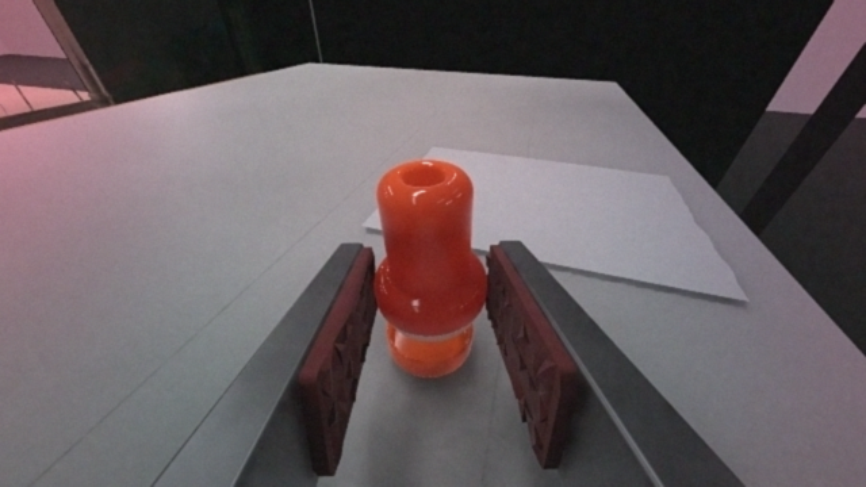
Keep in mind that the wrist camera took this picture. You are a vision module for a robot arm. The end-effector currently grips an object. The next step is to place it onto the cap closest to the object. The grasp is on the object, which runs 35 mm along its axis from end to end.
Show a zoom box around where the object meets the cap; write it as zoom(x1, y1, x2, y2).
zoom(180, 10, 610, 440)
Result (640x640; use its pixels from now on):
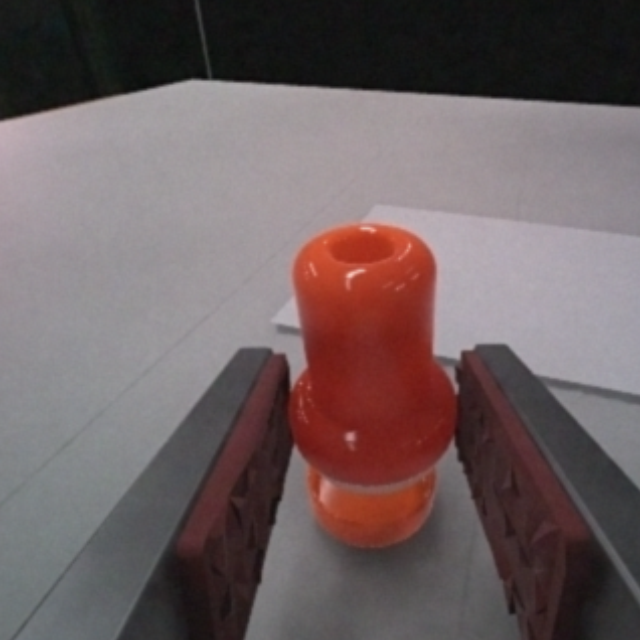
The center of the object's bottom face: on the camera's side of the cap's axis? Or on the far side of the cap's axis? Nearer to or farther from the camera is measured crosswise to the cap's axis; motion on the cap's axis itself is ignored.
camera's side
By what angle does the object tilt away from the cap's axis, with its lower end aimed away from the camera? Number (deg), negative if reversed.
2
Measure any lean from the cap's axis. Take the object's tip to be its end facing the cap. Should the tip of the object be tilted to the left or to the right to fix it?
The tip should be tilted to the left.
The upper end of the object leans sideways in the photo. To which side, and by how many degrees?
Left, 3°
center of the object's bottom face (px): (375, 440)
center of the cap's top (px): (371, 469)
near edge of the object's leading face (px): (374, 498)
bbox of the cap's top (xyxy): [306, 421, 436, 527]
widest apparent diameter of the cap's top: 130 px
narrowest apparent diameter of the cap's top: 106 px
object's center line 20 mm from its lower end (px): (369, 346)
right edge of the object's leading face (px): (441, 438)
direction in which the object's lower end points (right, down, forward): [0.04, 0.78, 0.63]
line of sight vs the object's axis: 40°
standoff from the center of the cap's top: 15 mm
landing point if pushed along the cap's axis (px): (374, 494)
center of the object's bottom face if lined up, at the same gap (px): (372, 415)
